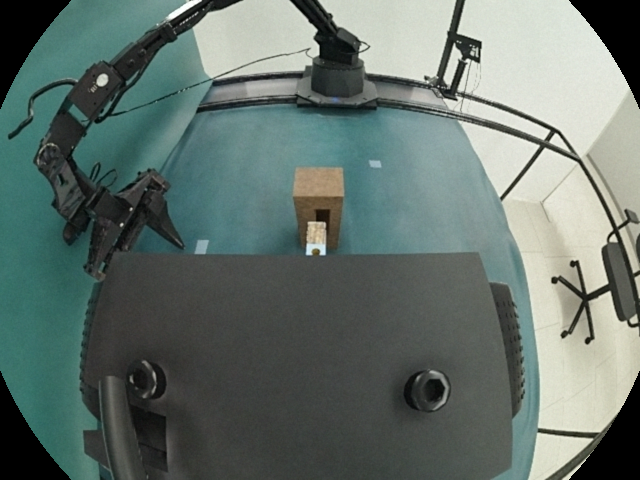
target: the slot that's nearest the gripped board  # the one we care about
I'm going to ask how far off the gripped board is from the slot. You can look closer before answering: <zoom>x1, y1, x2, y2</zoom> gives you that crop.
<zoom>270, 170, 370, 270</zoom>
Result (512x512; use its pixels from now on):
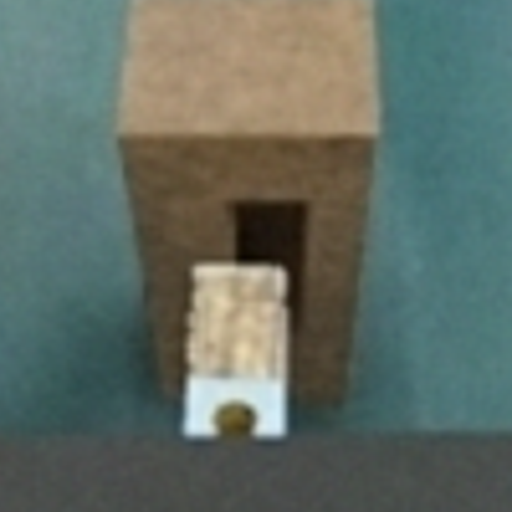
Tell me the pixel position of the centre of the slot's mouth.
(267, 270)
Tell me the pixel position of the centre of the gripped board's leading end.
(240, 352)
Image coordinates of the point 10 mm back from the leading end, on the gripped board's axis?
(239, 392)
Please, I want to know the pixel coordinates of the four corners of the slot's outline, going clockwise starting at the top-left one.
(223, 200), (310, 201), (304, 330), (231, 329)
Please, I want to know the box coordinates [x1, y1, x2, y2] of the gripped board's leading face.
[196, 268, 283, 423]
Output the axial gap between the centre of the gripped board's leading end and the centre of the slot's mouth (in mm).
25.2
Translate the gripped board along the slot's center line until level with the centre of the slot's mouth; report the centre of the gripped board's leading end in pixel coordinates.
(243, 249)
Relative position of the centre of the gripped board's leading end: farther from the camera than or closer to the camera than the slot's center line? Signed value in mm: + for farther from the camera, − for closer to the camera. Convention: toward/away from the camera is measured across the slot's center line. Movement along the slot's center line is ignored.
-8.4
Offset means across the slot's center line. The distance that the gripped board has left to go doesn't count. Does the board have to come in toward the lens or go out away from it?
out
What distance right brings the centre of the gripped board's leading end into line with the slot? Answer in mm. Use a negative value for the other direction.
5.3
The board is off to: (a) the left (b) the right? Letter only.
a
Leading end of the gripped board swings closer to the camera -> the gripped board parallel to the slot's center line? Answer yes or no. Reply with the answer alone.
yes
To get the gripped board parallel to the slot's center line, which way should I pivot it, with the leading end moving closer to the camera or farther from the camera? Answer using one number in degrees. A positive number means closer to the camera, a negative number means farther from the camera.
9
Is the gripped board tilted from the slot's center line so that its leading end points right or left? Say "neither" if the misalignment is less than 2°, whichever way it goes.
neither
